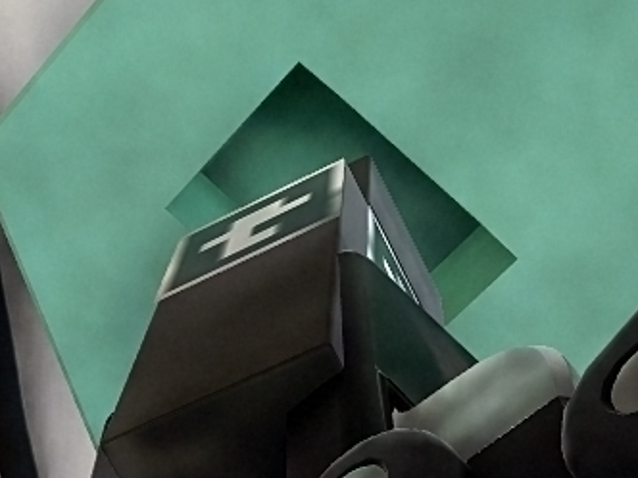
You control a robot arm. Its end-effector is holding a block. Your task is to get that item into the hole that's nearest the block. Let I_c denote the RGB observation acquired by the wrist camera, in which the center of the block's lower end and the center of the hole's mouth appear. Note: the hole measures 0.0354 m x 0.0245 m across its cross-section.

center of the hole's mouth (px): [339, 233]
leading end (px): [331, 261]
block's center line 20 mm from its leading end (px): [325, 324]
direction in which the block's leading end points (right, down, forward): [0.13, -0.37, 0.92]
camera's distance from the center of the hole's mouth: 16.6 cm
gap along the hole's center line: 3 mm
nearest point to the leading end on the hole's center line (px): [339, 241]
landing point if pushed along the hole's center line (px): [331, 253]

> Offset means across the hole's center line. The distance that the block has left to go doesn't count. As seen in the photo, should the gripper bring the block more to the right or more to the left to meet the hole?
It should bring it more to the right.

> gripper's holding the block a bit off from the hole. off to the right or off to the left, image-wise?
to the left

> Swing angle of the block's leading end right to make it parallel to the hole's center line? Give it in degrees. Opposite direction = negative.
-0.1

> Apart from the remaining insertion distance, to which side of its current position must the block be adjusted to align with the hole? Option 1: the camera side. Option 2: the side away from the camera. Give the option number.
1

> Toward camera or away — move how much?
3 mm toward the camera.

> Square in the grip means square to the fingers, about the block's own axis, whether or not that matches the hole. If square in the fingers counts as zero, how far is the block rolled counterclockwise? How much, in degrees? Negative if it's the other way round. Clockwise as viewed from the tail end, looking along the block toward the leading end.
-14.3

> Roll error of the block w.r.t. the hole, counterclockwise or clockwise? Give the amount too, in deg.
20.8° clockwise

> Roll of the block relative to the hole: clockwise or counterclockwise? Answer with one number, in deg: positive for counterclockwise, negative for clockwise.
-20.8

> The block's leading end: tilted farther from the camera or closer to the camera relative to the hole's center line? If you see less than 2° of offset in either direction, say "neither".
neither
